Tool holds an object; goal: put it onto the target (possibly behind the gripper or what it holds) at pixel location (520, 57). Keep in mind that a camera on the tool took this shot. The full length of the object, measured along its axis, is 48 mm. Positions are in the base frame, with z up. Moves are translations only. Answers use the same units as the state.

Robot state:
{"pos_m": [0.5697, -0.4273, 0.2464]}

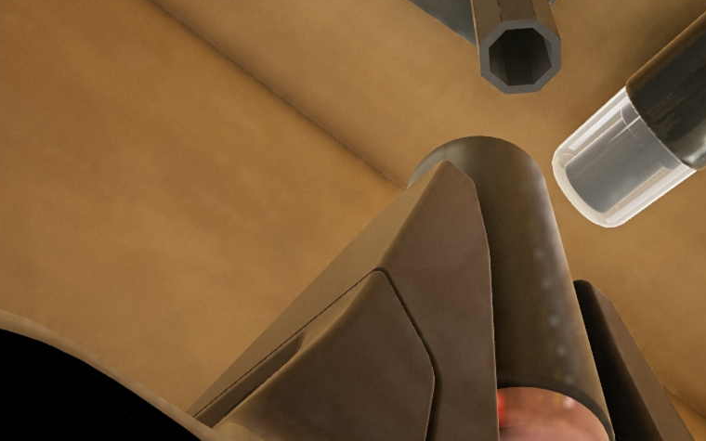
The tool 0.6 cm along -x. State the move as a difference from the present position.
[-0.0060, 0.0000, 0.0000]
